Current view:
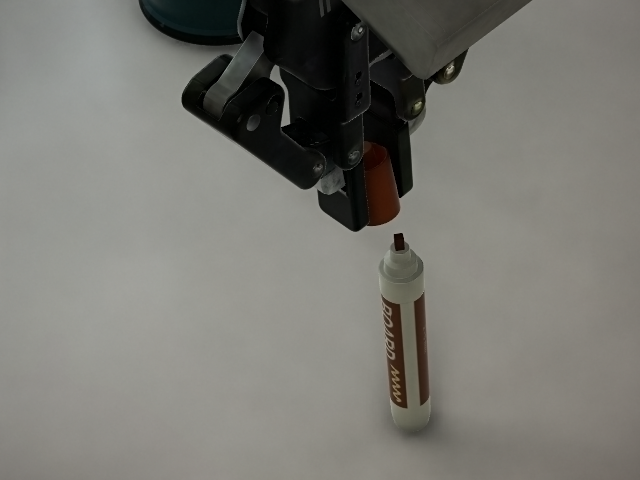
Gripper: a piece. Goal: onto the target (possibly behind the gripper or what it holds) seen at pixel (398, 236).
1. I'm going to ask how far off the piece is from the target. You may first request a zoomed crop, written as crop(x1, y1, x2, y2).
crop(320, 140, 440, 260)
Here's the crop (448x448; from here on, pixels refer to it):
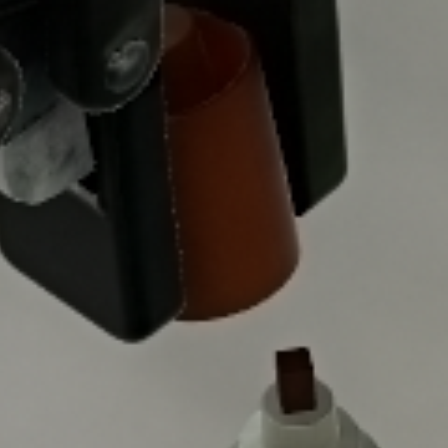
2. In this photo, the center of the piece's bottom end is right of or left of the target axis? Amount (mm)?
Left, 7 mm
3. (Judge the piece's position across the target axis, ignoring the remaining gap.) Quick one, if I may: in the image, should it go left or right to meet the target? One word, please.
right
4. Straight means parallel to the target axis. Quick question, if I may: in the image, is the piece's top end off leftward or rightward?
It is off 9° leftward.
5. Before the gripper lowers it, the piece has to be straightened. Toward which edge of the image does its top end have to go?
Right
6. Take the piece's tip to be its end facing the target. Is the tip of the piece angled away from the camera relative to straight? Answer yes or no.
no
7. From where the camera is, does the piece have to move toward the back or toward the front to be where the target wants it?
front
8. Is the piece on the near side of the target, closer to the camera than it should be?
No
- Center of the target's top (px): (294, 359)
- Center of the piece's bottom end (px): (214, 267)
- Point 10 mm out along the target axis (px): (289, 290)
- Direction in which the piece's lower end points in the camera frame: [0.23, 0.77, 0.59]
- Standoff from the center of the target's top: 11 mm
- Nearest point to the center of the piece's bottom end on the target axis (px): (289, 287)
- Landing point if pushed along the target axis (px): (220, 339)
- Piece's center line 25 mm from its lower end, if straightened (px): (199, 88)
